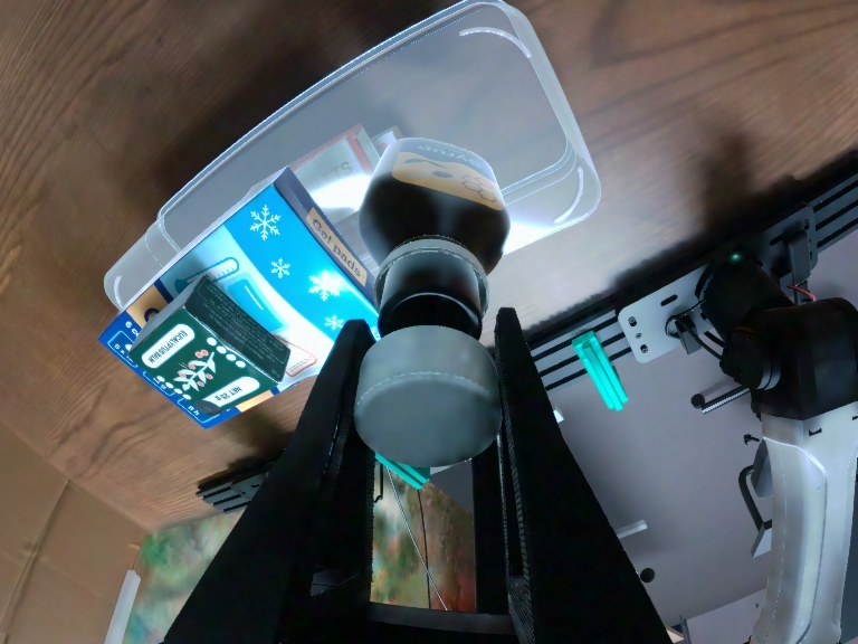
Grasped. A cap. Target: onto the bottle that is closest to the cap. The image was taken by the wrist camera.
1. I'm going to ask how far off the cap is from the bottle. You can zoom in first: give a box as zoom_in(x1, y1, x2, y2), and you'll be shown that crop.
zoom_in(310, 280, 570, 540)
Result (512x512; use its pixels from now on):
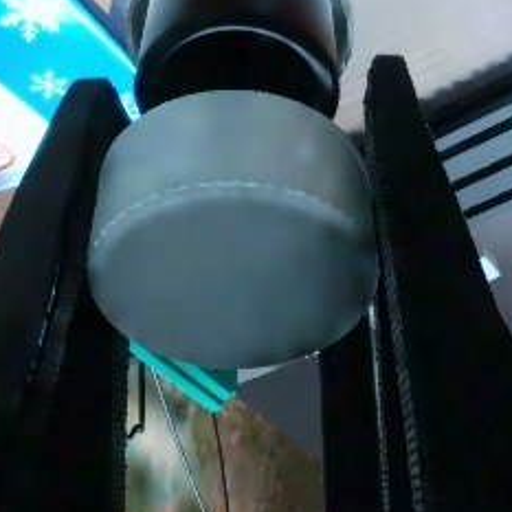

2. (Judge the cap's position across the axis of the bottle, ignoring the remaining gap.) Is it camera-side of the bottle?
No.

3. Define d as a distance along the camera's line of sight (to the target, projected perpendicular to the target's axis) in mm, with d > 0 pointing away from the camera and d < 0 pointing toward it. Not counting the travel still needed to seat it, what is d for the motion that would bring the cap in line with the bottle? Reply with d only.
-5.2

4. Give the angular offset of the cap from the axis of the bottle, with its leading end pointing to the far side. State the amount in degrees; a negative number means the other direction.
+1

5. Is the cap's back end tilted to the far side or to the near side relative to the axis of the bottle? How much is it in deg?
near side, 1°
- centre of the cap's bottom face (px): [234, 197]
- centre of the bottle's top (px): [236, 98]
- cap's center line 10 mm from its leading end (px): [232, 263]
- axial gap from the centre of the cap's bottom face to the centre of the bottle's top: 11.4 mm
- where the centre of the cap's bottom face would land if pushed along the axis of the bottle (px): [236, 131]
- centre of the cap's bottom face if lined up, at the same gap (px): [234, 163]
